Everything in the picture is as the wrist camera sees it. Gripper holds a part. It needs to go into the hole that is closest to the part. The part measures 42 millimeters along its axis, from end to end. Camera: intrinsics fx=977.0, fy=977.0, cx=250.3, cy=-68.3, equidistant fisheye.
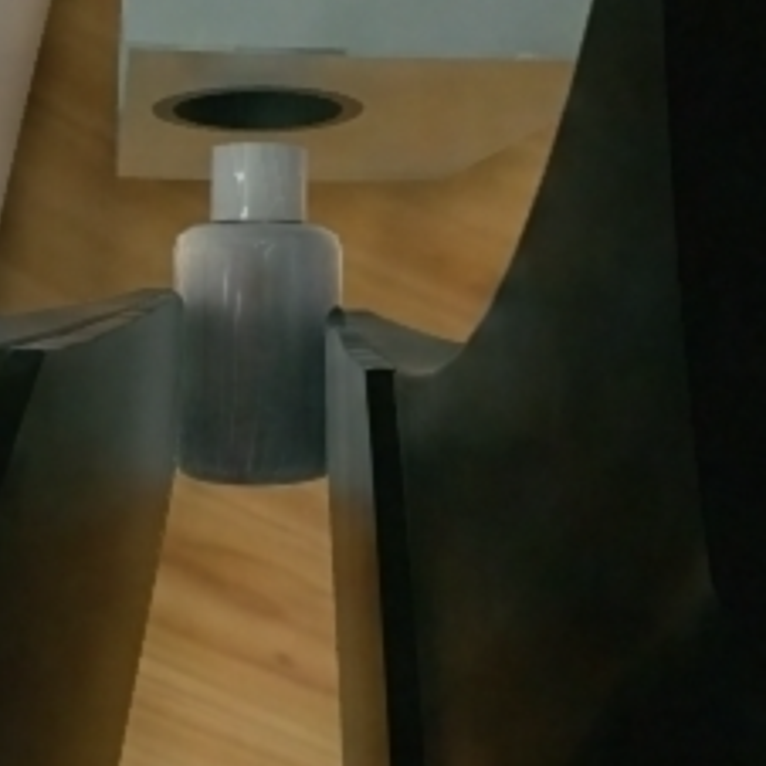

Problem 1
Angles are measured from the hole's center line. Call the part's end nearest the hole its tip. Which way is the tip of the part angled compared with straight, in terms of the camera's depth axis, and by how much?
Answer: Toward the camera, 4°

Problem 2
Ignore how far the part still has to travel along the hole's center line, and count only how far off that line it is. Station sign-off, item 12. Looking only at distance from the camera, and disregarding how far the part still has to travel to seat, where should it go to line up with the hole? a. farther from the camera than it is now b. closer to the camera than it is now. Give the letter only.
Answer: a
